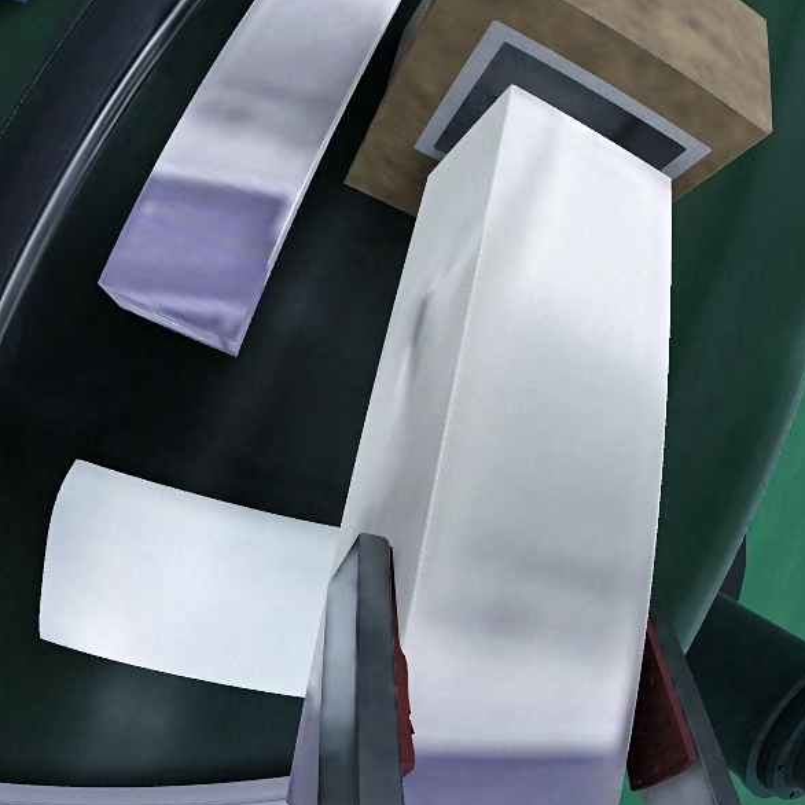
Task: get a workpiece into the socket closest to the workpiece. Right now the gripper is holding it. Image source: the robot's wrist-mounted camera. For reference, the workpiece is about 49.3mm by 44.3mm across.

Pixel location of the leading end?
(545, 176)

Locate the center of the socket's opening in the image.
(552, 146)

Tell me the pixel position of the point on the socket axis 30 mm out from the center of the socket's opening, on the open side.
(528, 234)

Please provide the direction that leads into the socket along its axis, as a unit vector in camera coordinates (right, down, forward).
[0.26, -0.86, 0.44]

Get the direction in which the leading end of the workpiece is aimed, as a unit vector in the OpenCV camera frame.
[0.16, -0.87, 0.47]

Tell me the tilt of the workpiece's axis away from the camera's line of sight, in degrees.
50°

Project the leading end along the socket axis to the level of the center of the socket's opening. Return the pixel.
(552, 151)

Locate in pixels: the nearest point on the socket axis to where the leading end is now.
(545, 171)

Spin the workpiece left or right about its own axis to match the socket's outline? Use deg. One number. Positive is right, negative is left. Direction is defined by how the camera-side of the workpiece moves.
-5

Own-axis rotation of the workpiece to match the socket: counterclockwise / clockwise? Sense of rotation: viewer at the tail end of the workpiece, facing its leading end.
Counterclockwise

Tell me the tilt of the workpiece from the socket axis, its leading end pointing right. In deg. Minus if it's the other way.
-6

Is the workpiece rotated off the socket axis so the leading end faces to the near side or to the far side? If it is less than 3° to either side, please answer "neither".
neither

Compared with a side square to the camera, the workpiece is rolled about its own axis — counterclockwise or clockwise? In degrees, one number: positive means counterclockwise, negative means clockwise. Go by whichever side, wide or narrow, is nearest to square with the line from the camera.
-30

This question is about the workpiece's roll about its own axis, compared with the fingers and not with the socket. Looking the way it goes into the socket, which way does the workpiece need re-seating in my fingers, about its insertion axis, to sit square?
Counterclockwise

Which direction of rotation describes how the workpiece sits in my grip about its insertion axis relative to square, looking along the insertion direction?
Clockwise

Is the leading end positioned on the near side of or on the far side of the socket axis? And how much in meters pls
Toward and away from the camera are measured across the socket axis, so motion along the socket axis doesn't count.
Far side, 0.0021 m

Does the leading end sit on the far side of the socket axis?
Yes

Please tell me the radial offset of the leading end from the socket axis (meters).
0.0021 m
